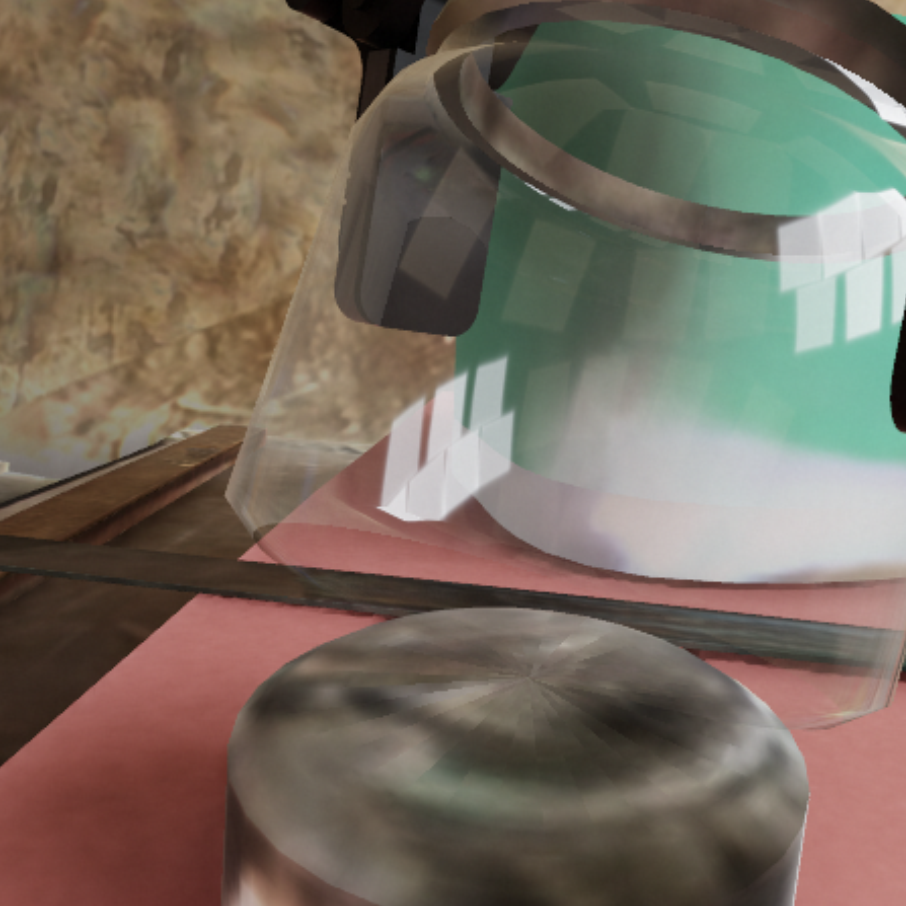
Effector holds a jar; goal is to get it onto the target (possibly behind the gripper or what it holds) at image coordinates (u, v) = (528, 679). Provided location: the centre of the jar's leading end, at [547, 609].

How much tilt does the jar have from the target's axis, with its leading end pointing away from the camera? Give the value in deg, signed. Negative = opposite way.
-13
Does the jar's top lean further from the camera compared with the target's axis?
Yes
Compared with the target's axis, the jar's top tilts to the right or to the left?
Right
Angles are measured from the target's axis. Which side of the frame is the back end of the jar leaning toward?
Right
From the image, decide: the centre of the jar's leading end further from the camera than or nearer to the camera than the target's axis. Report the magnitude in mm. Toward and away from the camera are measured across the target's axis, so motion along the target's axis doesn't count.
Nearer, 6 mm
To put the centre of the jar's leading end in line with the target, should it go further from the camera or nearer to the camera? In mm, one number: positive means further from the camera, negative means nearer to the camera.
6
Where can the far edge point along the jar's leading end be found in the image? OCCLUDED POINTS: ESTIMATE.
[538, 573]
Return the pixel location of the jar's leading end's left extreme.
[257, 519]
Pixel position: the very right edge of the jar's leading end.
[840, 700]
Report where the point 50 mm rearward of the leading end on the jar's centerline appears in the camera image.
[667, 212]
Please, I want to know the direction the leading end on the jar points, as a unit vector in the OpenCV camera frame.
[-0.29, 0.95, -0.10]
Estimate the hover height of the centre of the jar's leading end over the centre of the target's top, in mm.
12 mm
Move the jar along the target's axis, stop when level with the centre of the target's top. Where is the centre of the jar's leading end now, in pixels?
[538, 705]
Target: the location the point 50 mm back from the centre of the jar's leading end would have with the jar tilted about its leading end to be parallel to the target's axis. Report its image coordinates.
[589, 173]
